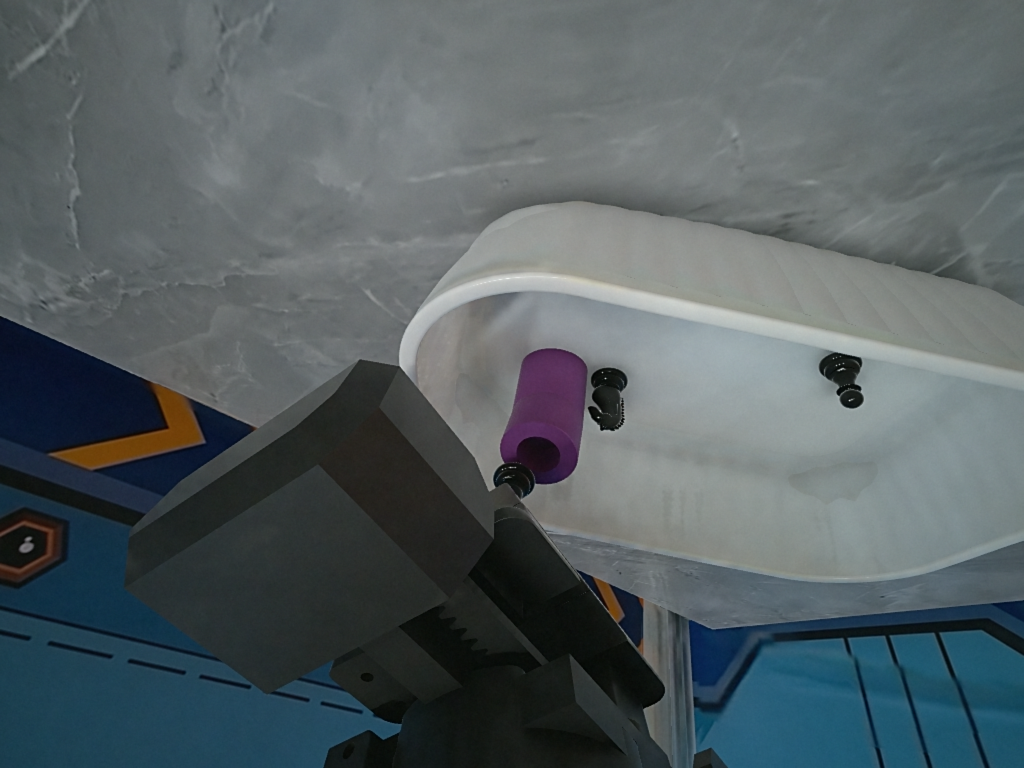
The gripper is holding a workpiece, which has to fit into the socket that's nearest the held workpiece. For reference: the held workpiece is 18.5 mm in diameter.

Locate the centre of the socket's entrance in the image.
[538, 454]

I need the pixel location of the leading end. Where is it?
[514, 477]

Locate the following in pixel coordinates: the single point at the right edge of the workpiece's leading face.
[535, 483]

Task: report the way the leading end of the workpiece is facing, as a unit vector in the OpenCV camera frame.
[0.16, -0.46, 0.87]

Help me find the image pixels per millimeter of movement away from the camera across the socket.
1.8

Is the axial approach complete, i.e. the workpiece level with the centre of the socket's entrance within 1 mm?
No

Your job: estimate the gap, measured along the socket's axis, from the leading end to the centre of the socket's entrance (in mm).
5.2

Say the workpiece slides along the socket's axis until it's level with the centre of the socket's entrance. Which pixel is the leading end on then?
[517, 470]

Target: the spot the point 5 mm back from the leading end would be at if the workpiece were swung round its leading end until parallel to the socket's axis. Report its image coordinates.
[512, 485]

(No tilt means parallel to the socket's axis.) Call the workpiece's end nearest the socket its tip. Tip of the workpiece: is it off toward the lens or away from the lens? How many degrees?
Away from the lens, 3°

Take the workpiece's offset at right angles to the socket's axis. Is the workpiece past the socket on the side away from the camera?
Yes

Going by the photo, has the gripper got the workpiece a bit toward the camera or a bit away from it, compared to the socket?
A bit away from the camera, 12.1 mm.

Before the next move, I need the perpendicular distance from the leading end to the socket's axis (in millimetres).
14.0
